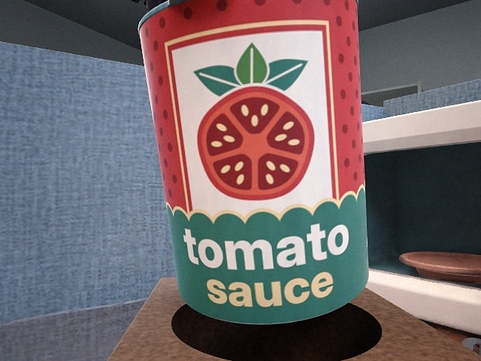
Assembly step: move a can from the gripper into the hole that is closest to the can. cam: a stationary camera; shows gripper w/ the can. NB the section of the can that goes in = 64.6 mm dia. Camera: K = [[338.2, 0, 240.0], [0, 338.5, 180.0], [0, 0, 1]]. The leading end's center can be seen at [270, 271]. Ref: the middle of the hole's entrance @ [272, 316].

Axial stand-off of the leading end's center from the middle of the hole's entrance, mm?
12.8 mm

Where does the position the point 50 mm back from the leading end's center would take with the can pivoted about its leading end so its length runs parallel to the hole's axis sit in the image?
[270, 129]

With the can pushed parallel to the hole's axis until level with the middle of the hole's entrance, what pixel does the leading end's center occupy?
[270, 308]

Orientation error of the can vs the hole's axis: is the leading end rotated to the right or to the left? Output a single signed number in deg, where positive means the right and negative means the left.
5

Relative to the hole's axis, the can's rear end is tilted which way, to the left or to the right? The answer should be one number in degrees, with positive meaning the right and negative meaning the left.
-5

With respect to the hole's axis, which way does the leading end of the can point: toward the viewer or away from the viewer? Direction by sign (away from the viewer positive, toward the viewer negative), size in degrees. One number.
13

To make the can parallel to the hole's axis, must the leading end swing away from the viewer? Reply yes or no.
no

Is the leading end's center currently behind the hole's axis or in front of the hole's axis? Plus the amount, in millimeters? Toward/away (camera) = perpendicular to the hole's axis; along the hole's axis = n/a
behind, 7.3 mm
